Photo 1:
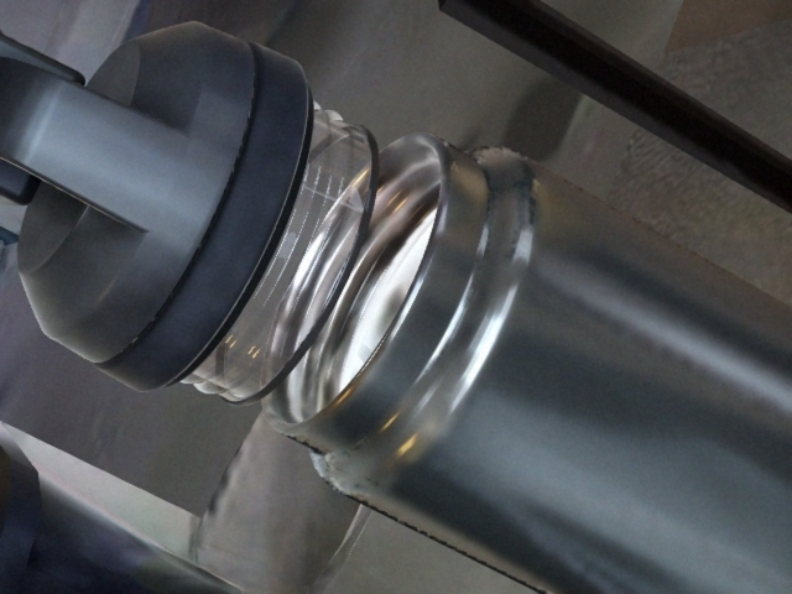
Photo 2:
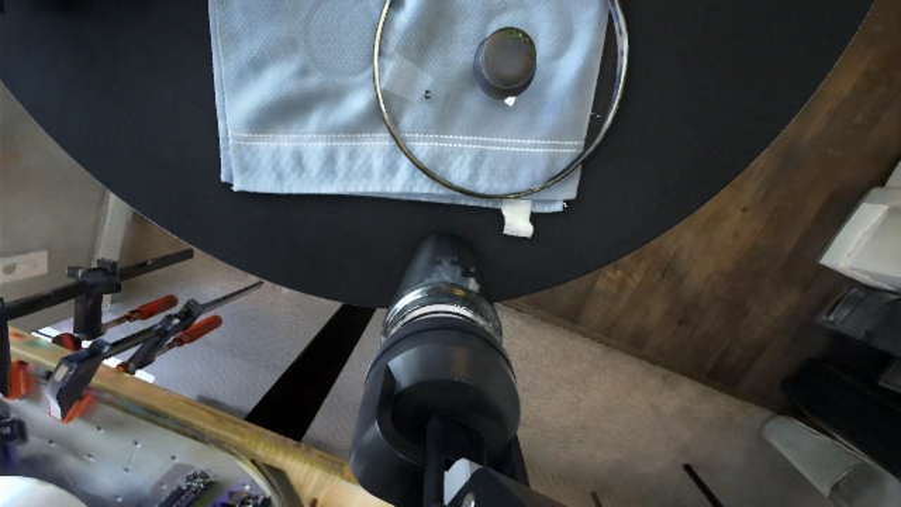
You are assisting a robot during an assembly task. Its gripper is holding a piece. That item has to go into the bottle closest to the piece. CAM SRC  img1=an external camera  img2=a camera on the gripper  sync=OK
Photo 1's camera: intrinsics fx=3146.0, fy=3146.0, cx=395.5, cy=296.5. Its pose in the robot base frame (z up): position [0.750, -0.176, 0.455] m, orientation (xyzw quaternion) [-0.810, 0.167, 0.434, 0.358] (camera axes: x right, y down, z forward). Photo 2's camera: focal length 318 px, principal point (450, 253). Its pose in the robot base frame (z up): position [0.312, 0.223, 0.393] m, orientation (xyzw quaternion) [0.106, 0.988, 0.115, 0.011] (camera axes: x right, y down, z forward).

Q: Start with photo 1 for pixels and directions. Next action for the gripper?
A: Shift the piece 2.6 mm toward the top of the picture and 2.1 mm to the far side. Then push it straight in.
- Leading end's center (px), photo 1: (300, 267)
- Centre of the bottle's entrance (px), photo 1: (350, 280)
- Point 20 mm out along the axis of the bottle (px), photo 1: (275, 240)
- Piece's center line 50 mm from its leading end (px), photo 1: (101, 168)
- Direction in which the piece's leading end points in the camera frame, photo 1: [0.84, 0.42, 0.34]
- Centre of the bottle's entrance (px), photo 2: (440, 355)
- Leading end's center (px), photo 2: (440, 362)
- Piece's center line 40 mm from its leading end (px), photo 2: (440, 409)
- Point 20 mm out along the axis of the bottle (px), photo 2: (440, 374)
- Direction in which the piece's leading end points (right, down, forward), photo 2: [-0.04, -0.23, 0.97]
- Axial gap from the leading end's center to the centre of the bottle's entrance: 12.5 mm
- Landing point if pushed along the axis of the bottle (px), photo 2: (440, 351)
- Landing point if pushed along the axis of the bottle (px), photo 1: (348, 292)

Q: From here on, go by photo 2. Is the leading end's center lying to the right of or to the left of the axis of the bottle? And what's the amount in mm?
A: Left, 0.2 mm
